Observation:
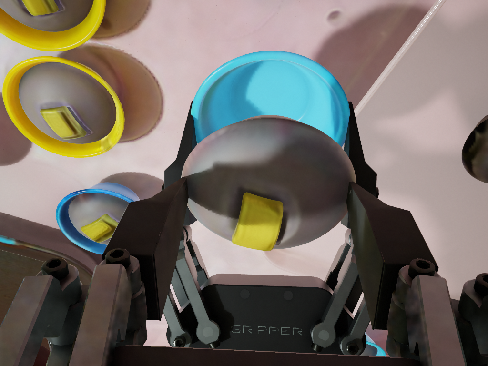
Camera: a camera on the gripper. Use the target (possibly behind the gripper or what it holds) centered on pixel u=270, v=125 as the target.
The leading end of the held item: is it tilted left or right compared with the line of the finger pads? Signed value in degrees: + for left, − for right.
0
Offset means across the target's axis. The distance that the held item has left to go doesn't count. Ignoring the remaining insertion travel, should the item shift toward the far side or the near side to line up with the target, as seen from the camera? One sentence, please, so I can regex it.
It should shift toward the far side.
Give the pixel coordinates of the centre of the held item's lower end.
(269, 157)
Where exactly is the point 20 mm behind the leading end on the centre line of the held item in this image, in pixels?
(268, 193)
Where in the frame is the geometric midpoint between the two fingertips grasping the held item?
(269, 184)
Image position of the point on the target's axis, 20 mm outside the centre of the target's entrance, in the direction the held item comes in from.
(270, 152)
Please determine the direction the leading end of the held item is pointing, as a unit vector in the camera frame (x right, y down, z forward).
[0.06, -0.69, 0.72]
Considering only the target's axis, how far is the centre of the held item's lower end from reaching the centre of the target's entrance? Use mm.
44 mm
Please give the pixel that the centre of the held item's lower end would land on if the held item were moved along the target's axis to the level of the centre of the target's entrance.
(270, 94)
